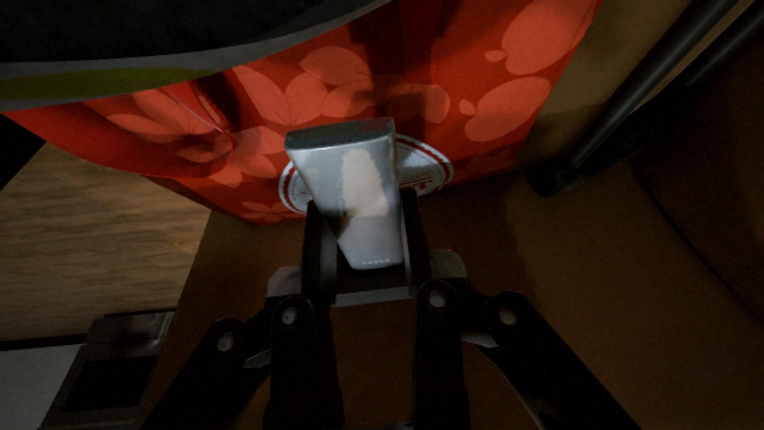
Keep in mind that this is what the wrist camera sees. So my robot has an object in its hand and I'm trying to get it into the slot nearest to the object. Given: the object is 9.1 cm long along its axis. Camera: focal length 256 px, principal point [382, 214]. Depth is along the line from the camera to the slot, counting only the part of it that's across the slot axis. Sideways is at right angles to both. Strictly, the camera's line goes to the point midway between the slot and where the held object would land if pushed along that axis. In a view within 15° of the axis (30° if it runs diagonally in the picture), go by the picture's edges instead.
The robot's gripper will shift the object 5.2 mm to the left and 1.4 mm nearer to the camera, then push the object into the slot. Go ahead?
Yes. It's already straight, so go ahead.
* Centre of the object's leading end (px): [377, 260]
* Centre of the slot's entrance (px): [369, 266]
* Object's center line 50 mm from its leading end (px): [363, 214]
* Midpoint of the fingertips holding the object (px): [363, 207]
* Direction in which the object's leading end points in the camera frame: [0.10, 0.53, 0.84]
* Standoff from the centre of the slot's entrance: 1.7 mm
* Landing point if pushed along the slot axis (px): [377, 261]
